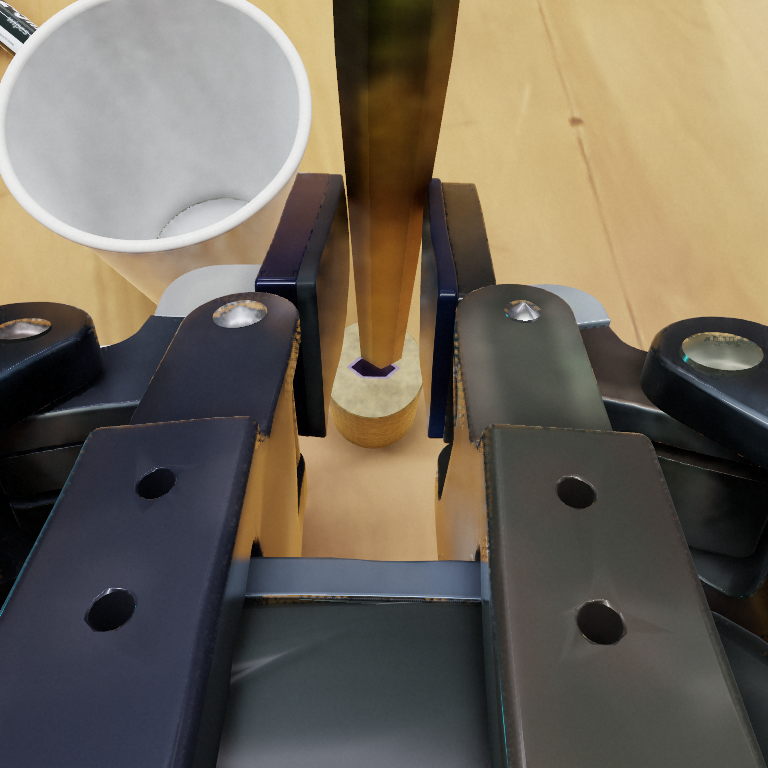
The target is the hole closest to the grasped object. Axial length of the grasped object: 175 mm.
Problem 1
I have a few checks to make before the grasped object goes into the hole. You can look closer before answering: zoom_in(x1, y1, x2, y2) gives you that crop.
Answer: zoom_in(320, 300, 460, 440)
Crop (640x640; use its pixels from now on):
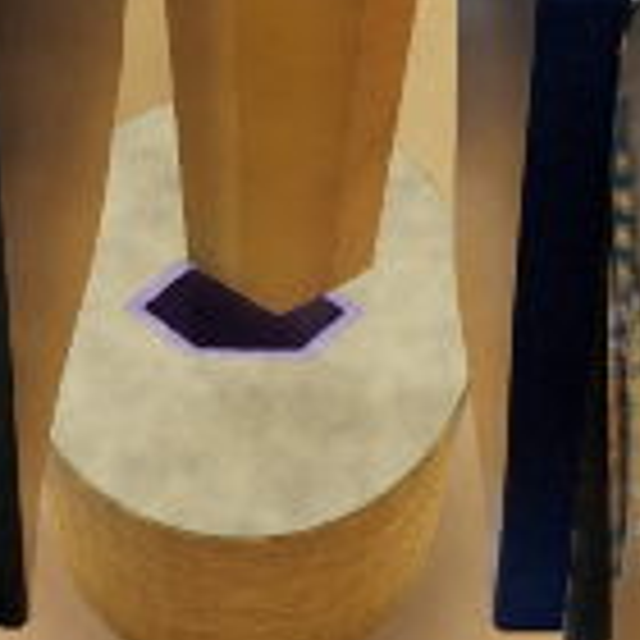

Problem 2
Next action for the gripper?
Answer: Swing the grasped object's top 6° away from the camera, pivoting on its lower end. Move the grasped object 2.5 mm left and 3.2 mm away from the camera. Then push it straight in.

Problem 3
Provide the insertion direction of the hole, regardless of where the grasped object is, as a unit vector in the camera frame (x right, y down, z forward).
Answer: [-0.02, 0.28, 0.96]

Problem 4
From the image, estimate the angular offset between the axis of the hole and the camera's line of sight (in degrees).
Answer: 17

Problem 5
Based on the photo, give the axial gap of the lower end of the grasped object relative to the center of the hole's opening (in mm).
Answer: 10.1

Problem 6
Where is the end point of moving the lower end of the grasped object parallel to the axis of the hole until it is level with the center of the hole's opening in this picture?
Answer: (276, 353)

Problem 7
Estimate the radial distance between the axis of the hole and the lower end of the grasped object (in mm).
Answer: 4.1
